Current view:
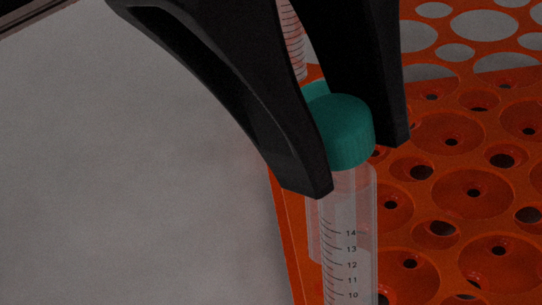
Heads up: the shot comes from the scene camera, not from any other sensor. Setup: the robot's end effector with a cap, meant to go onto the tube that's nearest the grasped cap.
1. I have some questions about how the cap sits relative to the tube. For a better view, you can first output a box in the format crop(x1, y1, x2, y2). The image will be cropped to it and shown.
crop(280, 90, 430, 240)
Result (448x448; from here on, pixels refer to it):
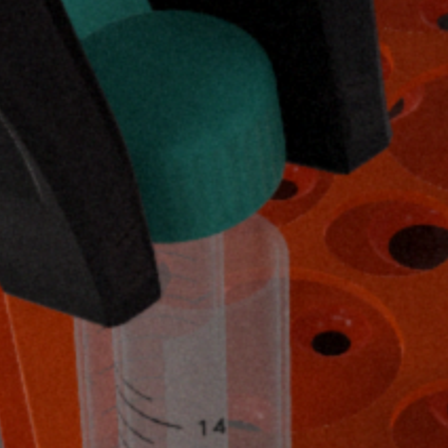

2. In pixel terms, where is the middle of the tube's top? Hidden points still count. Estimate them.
(197, 256)

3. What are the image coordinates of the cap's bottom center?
(169, 164)

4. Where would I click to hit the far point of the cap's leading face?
(166, 87)

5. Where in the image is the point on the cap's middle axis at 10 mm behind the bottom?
(161, 83)

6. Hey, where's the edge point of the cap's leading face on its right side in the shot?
(286, 155)

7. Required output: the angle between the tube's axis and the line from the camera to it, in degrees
50°

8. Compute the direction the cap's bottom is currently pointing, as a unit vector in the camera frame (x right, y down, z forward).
[0.12, 0.72, 0.68]

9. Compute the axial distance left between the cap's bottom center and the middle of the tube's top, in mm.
10.0 mm

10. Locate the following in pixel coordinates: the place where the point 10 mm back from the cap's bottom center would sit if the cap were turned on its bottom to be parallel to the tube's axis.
(165, 76)

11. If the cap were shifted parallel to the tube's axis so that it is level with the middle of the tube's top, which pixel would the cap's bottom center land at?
(173, 248)

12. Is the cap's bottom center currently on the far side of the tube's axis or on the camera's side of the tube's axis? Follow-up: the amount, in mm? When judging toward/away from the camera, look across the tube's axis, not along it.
Far side, 1.4 mm

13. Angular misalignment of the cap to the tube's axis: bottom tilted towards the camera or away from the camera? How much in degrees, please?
Away, 5°

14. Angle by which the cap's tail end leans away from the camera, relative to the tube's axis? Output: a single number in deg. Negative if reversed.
-5

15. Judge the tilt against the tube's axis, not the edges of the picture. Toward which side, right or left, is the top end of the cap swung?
left

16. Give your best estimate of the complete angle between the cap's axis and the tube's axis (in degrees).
6°
